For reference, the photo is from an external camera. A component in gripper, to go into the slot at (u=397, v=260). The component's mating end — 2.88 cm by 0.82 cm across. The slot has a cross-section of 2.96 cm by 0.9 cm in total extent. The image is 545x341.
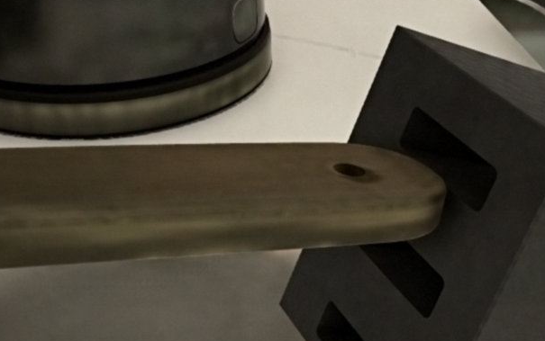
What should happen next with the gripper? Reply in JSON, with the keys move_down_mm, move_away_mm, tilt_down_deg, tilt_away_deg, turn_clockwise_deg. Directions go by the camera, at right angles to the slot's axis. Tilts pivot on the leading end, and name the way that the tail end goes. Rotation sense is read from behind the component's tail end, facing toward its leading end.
{"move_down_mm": 15.1, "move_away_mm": 7.1, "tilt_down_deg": -11, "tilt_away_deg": -3, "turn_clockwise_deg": 4}
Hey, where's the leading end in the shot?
(428, 186)
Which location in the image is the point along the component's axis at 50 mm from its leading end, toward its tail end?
(178, 199)
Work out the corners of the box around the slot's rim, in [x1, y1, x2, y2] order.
[354, 205, 446, 321]
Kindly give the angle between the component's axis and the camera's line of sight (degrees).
54°
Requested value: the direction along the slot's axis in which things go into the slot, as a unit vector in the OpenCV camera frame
[0.77, 0.13, 0.63]
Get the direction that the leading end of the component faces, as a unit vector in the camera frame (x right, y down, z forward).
[0.82, -0.05, 0.57]
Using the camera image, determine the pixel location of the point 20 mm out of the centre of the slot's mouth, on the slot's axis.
(313, 250)
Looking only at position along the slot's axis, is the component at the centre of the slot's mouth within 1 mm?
yes
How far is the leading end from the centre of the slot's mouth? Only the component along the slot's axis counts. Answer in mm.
0.9 mm
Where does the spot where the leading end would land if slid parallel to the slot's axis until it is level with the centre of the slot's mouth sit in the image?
(432, 187)
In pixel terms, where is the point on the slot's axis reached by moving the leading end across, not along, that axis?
(394, 260)
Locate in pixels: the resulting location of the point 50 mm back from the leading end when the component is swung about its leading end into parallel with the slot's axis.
(189, 141)
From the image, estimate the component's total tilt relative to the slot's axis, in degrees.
11°
